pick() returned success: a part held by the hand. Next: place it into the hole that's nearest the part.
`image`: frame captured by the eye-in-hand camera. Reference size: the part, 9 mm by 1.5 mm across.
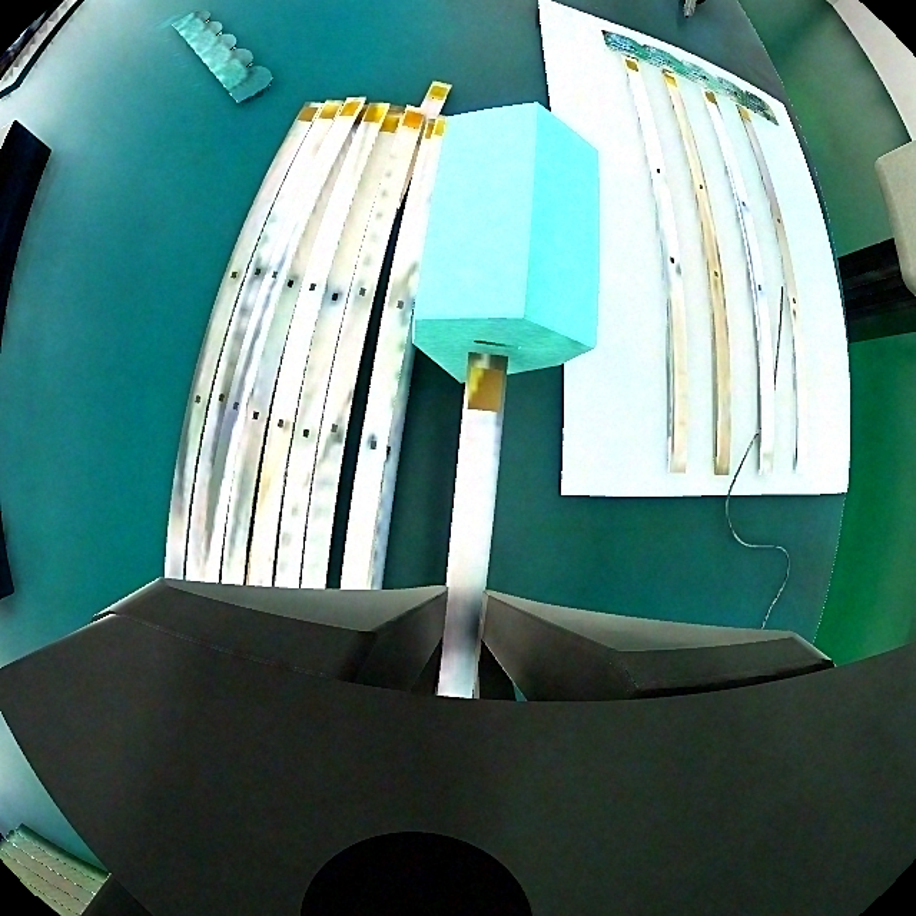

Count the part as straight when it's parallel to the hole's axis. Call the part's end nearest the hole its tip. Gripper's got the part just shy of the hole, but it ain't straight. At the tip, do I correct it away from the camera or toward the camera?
Toward
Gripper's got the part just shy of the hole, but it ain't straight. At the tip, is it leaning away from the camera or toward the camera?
Away
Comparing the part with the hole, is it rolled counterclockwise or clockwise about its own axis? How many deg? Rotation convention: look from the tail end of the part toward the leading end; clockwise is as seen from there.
counterclockwise, 7°
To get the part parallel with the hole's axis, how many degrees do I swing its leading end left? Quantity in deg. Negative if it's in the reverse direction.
-1
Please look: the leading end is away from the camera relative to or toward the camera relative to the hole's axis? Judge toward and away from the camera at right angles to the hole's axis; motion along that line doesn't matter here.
away
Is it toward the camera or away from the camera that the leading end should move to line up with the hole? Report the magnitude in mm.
toward, 6 mm
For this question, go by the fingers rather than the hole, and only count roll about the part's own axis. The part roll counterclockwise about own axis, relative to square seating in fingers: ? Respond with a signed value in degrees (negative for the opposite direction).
-2
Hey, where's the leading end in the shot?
(488,354)
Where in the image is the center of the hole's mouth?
(497,344)
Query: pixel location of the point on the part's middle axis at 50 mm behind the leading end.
(467,574)
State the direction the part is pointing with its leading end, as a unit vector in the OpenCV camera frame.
[0.10, -1.00, 0.00]
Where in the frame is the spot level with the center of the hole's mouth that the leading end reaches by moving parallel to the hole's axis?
(488,349)
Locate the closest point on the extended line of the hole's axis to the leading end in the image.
(496,349)
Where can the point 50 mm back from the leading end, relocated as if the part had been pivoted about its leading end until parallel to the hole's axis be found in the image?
(463,571)
